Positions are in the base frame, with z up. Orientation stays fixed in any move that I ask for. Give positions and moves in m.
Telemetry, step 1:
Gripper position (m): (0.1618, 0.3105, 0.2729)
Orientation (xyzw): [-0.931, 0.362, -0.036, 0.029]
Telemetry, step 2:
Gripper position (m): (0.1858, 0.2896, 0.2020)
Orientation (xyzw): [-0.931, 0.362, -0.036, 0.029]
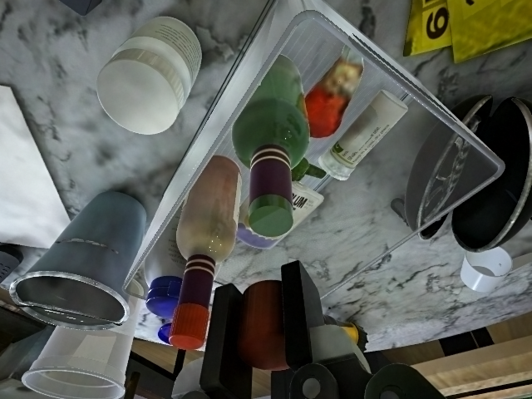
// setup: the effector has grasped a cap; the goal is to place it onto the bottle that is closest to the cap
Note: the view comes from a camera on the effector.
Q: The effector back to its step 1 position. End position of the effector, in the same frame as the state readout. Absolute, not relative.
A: (0.1618, 0.3105, 0.2729)
